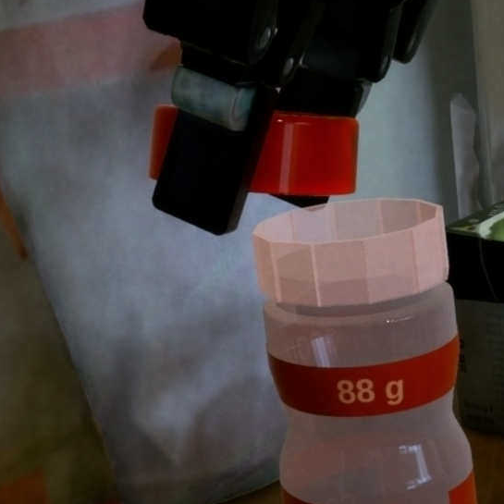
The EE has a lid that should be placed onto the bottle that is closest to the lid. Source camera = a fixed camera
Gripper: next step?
Swing the lid's rear end 11 deg to the left and 6 deg toward the viewer, pivoting on its lower end. Move the lid 23 mm to the right and 13 mm toward the viewer. Then push it straight on.
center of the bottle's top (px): [346, 219]
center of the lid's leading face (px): [251, 184]
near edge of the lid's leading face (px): [251, 192]
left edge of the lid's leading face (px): [147, 177]
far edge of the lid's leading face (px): [251, 177]
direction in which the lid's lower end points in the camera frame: [-0.07, 1.00, 0.05]
